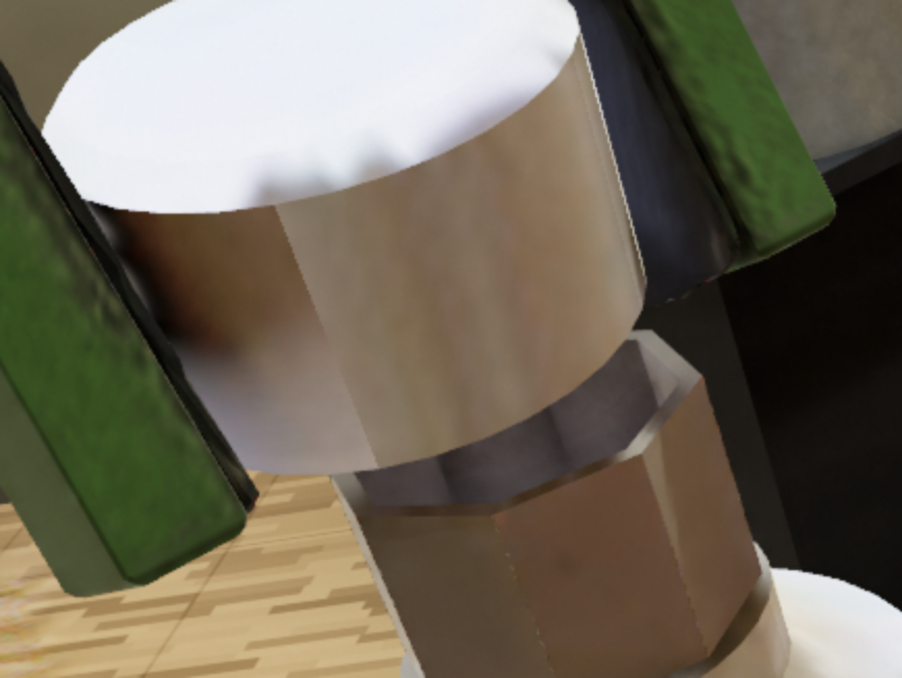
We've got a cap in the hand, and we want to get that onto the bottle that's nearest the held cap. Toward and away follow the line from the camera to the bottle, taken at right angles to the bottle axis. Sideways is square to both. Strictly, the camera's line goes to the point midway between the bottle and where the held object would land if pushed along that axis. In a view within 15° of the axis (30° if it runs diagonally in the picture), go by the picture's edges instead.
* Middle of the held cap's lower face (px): (405, 327)
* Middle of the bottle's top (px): (511, 418)
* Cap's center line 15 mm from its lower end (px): (331, 125)
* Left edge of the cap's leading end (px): (158, 403)
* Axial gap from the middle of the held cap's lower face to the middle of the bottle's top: 9 mm
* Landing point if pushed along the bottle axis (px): (452, 446)
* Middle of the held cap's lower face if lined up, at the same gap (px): (467, 299)
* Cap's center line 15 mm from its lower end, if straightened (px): (322, 116)
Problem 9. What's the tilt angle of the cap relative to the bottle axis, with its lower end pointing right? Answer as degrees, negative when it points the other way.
-1
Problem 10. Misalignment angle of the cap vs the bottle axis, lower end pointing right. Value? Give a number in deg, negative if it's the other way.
-1
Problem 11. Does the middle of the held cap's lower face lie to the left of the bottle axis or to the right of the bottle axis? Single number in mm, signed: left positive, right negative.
5
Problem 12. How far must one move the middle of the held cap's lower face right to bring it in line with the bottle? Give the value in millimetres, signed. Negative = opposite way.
5
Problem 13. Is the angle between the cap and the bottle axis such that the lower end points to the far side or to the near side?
Far side
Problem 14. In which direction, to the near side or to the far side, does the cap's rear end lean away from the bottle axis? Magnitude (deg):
8° to the near side
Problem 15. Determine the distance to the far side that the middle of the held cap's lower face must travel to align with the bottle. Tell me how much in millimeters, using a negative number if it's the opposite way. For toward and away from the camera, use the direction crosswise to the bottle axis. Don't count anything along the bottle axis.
1
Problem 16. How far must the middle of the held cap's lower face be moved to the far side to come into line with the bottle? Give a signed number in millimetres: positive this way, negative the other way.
1
